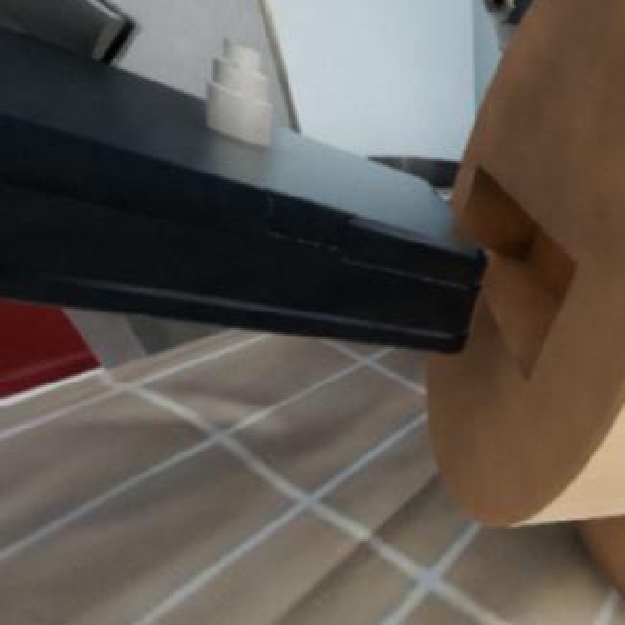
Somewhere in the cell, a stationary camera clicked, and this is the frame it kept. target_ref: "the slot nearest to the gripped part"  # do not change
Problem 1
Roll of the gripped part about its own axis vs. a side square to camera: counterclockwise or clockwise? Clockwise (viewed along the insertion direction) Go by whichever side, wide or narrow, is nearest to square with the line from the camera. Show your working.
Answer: Across its leading end, its midline runs from (435, 287) to (454, 208)
Square to the camera, that would run from (437, 289) to (452, 207)
So it's rolled about 13° clockwise
Answer: Clockwise

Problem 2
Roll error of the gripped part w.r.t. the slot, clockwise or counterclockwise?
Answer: Counterclockwise

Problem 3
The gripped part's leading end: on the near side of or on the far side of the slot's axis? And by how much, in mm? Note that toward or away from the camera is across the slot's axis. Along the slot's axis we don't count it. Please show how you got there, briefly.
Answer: Leading end at (444, 249), slot at (496, 247)
Gap along the axis ≈ 6.9 mm
Pushed straight in, it lands at (481, 260)
Its miss has a component of 11.6 px to the far side
Scale that way ≈ 1.69 px/mm
Offset = 11.6 / 1.69 = 6.9 mm
Answer: Far side, 6.9 mm

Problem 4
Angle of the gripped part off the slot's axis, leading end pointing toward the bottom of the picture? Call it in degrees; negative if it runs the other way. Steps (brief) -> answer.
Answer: Leading end at (444, 249)
30 mm back along its center line: (217, 186)
If it were straight, that would be at (218, 179)
The difference has a component of 7.2 px toward the bottom of the picture
At about 7.47 px/mm, that's 7.2 / 7.47 = 1.0 mm
Its tail end leans asin(1.0 / 30) = 2° that way, so its leading end points toward the top of the picture
Answer: -2
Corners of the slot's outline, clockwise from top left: (478, 163), (578, 265), (526, 384), (455, 238)
